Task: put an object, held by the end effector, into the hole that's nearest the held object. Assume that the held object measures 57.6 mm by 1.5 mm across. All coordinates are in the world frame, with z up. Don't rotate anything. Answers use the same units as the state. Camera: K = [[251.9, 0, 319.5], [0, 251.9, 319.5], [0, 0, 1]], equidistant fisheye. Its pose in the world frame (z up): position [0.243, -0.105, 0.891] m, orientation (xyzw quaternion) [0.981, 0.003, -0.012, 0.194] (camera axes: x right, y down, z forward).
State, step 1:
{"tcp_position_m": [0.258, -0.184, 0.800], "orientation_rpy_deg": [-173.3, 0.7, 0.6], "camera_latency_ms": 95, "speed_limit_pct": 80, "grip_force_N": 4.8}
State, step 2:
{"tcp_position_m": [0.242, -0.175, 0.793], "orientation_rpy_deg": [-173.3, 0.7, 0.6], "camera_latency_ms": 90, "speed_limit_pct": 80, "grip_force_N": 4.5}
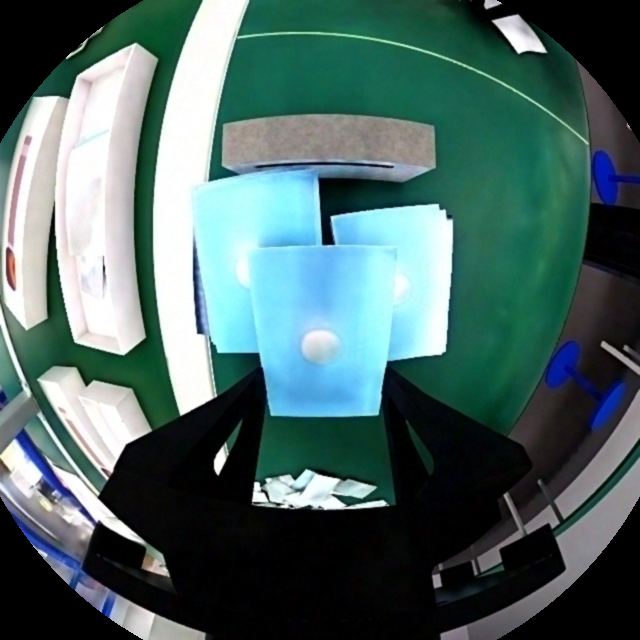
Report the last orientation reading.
[-173.3, 0.7, 0.6]
